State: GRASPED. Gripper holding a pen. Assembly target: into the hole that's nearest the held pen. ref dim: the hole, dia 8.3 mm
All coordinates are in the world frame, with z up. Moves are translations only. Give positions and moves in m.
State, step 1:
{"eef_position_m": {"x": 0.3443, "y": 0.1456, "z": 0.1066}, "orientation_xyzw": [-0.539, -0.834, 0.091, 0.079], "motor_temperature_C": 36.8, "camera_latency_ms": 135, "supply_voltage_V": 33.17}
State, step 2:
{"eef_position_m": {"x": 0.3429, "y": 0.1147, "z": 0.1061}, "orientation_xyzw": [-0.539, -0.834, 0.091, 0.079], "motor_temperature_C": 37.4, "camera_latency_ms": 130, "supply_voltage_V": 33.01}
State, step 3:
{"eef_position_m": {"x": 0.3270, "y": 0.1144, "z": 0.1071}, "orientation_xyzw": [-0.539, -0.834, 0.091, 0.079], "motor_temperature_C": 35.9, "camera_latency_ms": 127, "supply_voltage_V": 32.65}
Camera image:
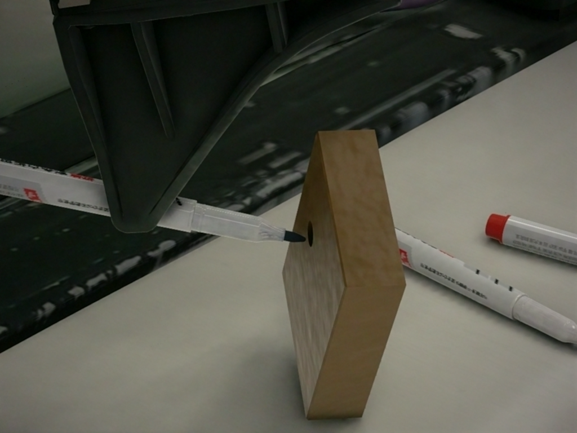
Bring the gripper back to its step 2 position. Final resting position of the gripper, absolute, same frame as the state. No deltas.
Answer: {"x": 0.3429, "y": 0.1147, "z": 0.1061}
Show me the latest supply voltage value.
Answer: 32.65 V
